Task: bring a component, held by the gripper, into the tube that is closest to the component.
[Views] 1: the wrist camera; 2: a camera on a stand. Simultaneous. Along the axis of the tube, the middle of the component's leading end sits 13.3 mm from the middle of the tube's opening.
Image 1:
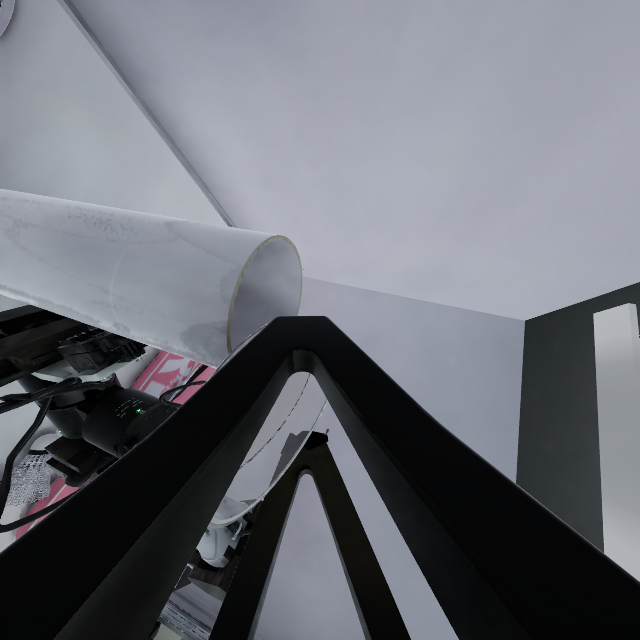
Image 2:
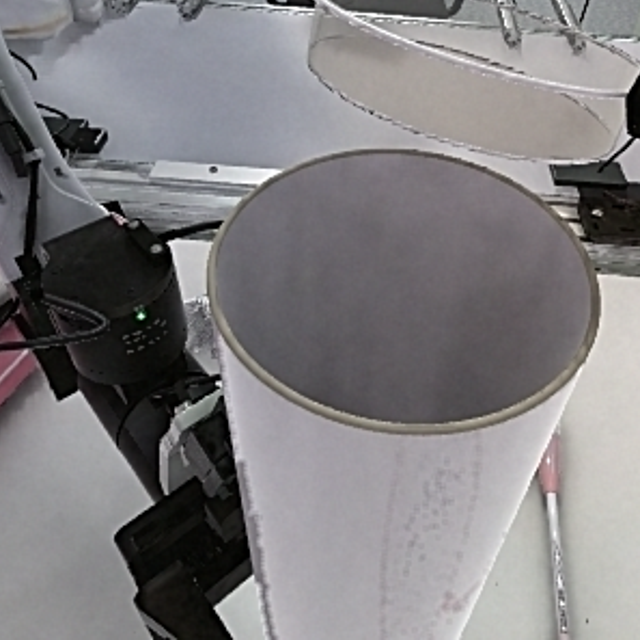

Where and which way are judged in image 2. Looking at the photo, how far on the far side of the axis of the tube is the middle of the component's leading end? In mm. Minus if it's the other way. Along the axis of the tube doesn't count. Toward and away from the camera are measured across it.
34.8
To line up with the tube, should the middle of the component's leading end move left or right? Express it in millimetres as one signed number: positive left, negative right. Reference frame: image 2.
5.2
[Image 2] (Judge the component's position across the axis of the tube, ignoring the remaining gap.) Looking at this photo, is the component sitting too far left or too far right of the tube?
It's sitting too far right.
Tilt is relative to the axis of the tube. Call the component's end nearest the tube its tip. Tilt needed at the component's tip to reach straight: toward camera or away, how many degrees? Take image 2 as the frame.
Away, 13°
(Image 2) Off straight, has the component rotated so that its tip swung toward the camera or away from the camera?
Toward the camera
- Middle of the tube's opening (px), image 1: (275, 310)
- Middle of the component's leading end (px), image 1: (268, 393)
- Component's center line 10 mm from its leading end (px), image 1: (289, 408)
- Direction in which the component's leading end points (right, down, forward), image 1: [-0.83, -0.36, 0.42]
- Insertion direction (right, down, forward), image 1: [-0.95, -0.24, 0.22]
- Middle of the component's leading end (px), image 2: (460, 91)
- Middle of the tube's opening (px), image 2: (405, 258)
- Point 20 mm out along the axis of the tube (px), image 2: (418, 160)
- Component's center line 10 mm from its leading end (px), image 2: (476, 40)
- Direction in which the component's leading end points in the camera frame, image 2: [-0.24, 0.84, 0.48]
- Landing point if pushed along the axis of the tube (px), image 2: (451, 148)
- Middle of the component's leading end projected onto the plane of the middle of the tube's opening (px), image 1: (237, 383)
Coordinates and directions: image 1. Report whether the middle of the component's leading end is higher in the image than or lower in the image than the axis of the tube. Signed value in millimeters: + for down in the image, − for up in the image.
33.3
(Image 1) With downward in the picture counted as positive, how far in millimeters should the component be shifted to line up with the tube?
-33.3 mm
